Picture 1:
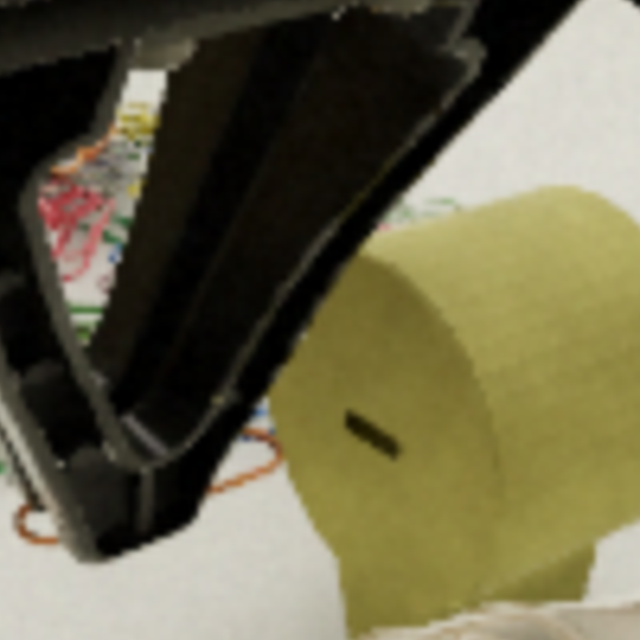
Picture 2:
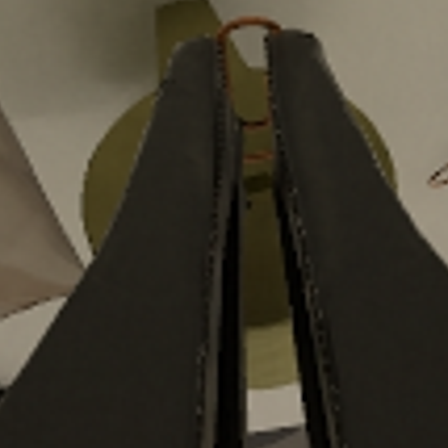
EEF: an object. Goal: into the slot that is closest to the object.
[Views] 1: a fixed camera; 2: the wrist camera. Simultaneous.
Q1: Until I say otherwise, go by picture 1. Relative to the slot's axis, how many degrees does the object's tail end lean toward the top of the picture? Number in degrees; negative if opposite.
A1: 1

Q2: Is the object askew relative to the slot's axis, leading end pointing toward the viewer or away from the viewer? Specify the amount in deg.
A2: 1° away
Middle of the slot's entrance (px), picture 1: (372, 435)
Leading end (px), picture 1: (276, 440)
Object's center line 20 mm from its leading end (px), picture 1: (117, 499)
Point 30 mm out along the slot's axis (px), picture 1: (141, 529)
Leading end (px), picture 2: (256, 159)
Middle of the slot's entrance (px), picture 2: (237, 188)
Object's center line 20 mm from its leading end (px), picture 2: (248, 78)
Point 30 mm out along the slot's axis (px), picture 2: (218, 70)
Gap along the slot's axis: 11 mm
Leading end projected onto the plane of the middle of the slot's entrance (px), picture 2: (260, 196)
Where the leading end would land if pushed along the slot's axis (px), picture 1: (358, 409)

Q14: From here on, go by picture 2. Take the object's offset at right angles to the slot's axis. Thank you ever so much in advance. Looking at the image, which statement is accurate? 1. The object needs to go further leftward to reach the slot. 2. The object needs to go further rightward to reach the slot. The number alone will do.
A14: 1

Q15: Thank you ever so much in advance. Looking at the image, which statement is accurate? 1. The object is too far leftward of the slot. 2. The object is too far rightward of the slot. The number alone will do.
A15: 2
